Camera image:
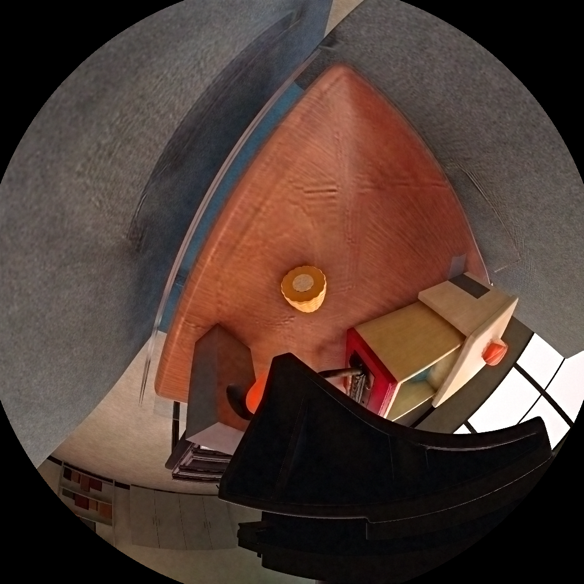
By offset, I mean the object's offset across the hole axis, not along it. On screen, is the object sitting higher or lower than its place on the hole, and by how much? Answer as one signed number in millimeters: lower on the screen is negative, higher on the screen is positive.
-6 mm

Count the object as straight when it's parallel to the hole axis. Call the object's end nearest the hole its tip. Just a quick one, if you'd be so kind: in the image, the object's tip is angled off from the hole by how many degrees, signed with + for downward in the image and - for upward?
-3°

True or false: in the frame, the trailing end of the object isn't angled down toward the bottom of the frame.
False

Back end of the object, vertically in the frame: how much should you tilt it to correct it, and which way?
3°, up
